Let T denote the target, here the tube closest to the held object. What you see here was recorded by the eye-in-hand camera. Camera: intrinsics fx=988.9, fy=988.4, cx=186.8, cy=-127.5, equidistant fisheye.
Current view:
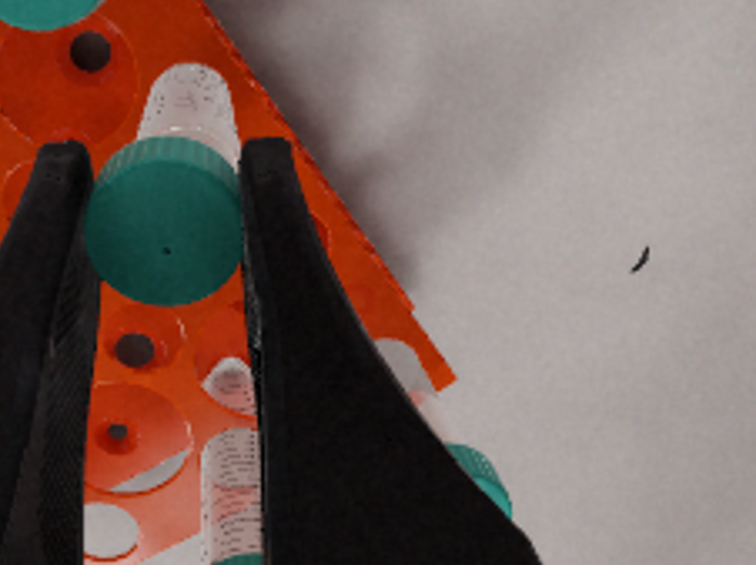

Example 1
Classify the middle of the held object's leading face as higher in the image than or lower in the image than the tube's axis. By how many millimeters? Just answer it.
3.5 mm lower
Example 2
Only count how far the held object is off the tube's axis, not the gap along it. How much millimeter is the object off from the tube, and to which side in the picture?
2.4 mm to the left
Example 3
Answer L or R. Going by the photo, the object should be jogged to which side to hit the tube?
R
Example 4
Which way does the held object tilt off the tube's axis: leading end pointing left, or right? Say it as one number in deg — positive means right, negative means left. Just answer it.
+1
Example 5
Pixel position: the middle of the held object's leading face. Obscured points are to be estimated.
(168, 208)
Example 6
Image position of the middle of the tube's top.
(185, 180)
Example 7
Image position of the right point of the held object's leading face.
(247, 208)
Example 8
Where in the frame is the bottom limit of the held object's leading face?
(168, 278)
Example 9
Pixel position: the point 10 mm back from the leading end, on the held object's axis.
(164, 235)
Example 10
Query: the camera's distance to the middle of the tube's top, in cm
13.9 cm
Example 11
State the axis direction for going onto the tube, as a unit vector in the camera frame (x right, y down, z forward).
[0.01, 0.07, 1.00]
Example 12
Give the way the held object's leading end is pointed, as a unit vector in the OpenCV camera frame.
[0.03, -0.02, 1.00]
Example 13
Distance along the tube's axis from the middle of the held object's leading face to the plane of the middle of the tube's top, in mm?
Unclear from nearly end-on: probably 0 to 11 mm. A look from the side would help.
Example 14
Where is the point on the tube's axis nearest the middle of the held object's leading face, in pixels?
(185, 184)
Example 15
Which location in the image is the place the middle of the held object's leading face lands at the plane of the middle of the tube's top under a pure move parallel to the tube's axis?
(168, 204)
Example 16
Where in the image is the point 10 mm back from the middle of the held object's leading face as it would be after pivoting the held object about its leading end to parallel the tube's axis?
(166, 228)
